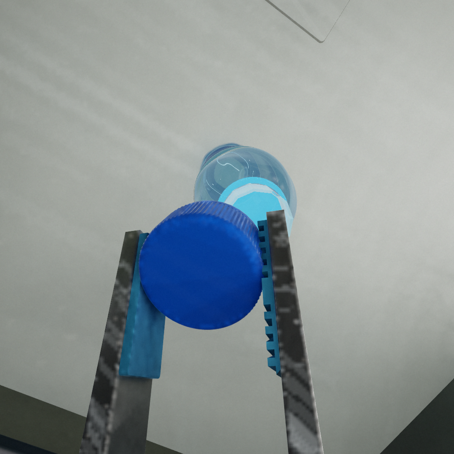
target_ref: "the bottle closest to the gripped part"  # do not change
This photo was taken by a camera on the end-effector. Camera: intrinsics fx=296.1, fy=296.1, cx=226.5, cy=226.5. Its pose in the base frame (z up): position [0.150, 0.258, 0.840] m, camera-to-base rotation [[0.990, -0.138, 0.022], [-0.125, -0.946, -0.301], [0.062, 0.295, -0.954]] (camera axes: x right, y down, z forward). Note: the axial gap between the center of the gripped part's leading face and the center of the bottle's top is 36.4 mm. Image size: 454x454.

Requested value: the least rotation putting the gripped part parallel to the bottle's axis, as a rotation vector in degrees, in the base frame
[1, 13, 0]
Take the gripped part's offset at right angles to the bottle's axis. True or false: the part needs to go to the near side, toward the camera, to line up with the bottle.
False
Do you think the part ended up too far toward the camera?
Yes
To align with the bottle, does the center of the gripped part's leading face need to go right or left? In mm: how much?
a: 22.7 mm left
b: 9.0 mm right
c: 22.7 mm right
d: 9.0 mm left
c
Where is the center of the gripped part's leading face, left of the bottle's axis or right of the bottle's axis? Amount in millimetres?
Left, 22.7 mm
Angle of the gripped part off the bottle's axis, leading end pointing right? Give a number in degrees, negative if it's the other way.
12
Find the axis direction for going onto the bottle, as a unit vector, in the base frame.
[0.00, 0.00, -1.00]
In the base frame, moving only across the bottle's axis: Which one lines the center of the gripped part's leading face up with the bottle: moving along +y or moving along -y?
-y
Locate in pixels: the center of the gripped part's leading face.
[211, 252]
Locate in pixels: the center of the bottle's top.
[257, 224]
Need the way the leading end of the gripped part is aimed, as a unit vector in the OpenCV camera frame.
[0.16, -0.31, 0.94]
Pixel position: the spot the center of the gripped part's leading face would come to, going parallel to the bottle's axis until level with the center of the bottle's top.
[210, 224]
